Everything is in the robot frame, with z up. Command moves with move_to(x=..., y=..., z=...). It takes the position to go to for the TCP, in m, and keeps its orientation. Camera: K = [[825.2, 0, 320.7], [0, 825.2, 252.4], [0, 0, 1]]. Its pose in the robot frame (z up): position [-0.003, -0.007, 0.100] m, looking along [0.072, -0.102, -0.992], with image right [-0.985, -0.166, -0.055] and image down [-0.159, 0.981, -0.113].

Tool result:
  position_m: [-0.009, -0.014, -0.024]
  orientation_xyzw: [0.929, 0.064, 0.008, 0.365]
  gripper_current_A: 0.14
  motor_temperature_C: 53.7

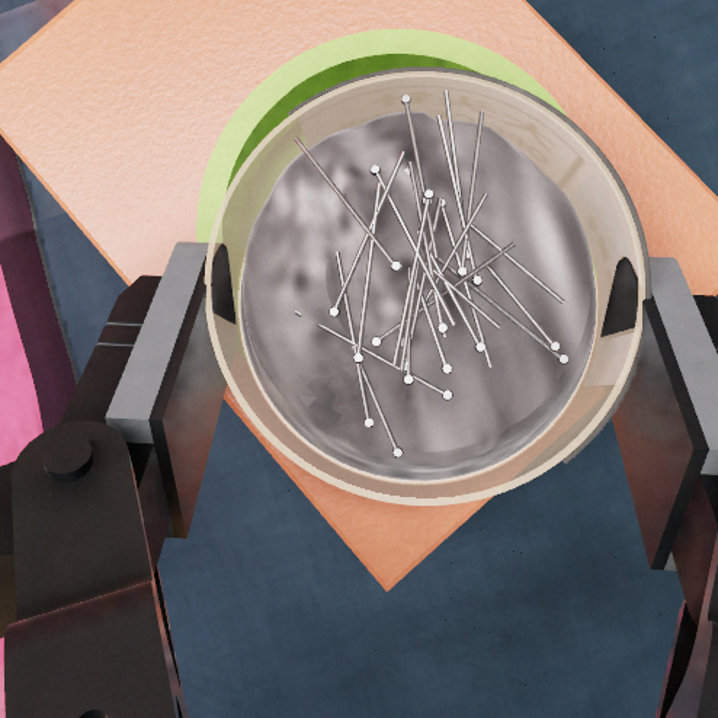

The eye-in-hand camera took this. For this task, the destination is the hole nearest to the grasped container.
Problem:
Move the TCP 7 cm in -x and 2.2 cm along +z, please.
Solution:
move_to(x=-0.079, y=-0.014, z=-0.002)
